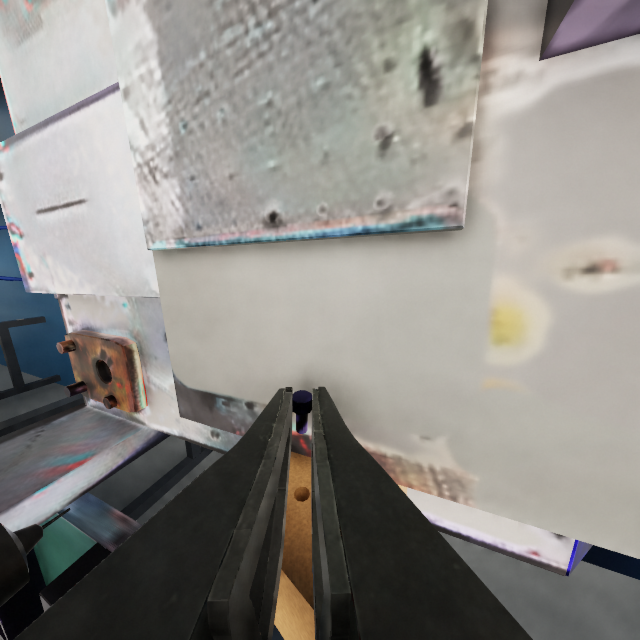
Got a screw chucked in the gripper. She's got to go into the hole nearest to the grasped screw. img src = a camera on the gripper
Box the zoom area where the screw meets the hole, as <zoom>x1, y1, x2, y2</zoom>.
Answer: <zoom>220, 360, 380, 520</zoom>
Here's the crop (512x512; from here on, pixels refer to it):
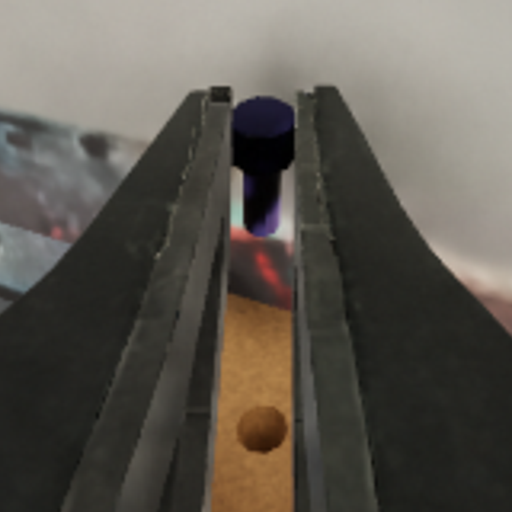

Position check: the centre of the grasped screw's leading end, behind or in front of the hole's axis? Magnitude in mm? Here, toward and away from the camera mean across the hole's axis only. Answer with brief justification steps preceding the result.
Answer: Leading end at (262,225), hole at (262,428)
Gap along the axis ≈ 28.4 mm
Pushed straight in, it lands at (262,403)
Its miss has a component of 24.9 px away from the viewer
Scale that way ≈ 6.72 px/mm
Offset = 24.9 / 6.72 = 3.7 mm
Answer: behind, 3.7 mm

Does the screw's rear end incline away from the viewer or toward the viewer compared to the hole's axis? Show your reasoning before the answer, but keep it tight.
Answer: Leading end at (262,225)
10 mm back along its center line: (262,161)
If it were straight, that would be at (261,157)
The difference has a component of 3.8 px toward the viewer
At about 4.64 px/mm, that's 3.8 / 4.64 = 0.8 mm
Its rear end leans asin(0.8 / 10) = 5° that way, so its leading end points away from the viewer
Answer: toward

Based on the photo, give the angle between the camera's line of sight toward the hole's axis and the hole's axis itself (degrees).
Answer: 41 deg

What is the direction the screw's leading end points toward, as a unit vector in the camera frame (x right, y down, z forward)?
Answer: [-0.03, 0.95, 0.30]

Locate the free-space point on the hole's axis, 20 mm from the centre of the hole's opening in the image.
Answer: (261,302)
